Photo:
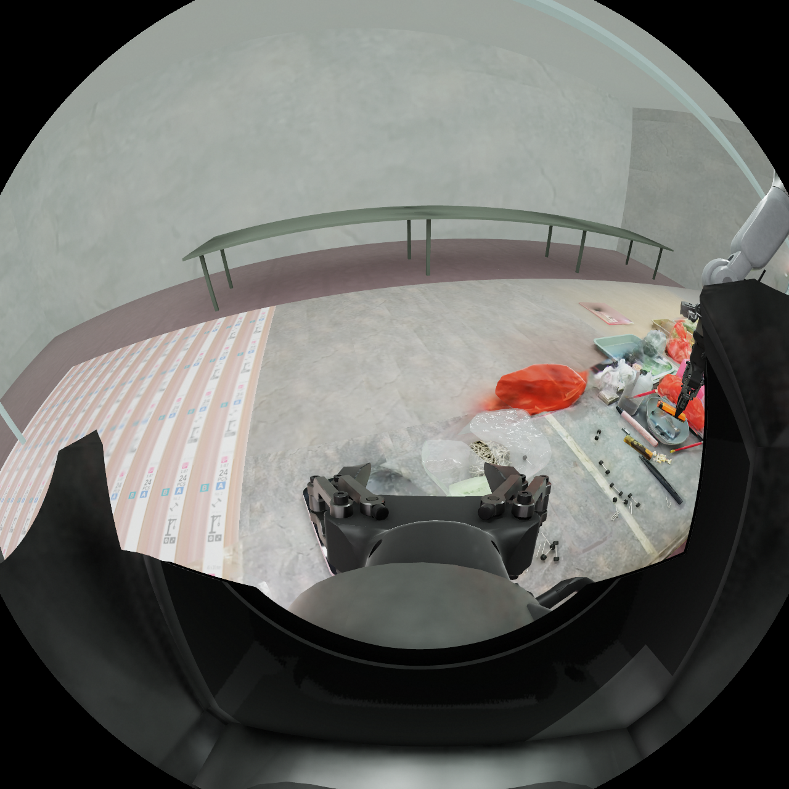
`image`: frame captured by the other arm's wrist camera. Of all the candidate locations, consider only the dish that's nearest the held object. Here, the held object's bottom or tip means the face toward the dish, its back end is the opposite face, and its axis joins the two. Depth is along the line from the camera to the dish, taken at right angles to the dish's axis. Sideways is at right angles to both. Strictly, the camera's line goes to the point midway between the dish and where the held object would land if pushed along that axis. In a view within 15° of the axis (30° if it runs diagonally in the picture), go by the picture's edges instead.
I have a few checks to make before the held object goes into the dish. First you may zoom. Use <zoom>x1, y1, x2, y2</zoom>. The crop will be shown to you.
<zoom>620, 370, 720, 470</zoom>
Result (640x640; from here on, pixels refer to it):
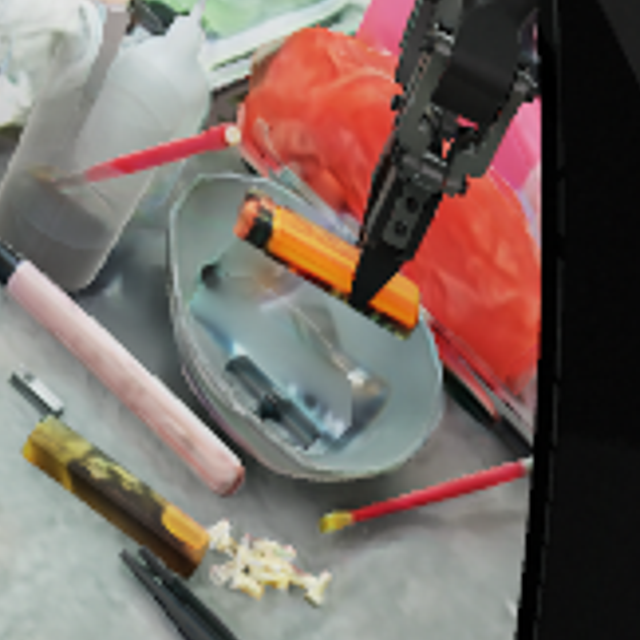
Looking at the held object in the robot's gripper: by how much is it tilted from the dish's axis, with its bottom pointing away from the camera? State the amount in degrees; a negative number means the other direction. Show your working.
If it were straight, the held object would be seen about 63° from end-on
It's seen about 63° from end-on
Its back end leans 63 - 63 = 0°
Answer: 0
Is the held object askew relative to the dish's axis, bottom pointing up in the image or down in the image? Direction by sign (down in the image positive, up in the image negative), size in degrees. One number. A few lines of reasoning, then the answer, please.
Bottom at (323, 272)
10 mm back along its center line: (335, 251)
If it were straight, that would be at (335, 251)
The difference has a component of 0.1 px down in the image
At about 2.57 px/mm, that's 0.1 / 2.57 = 0.0 mm
Its back end leans asin(0.0 / 10) = 0° that way
Answer: 0
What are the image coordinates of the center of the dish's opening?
(302, 314)
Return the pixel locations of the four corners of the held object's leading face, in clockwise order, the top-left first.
(239, 203), (410, 308), (407, 343), (232, 235)
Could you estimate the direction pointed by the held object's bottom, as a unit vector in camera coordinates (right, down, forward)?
[0.04, 0.77, 0.64]
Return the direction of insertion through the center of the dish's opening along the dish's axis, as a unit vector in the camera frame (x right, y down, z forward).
[0.04, 0.78, 0.63]
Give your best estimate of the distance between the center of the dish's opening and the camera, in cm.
80.7 cm
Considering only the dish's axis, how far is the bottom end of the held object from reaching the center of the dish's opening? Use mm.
19.9 mm
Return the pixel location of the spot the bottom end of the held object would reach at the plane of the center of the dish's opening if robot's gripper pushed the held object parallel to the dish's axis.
(299, 313)
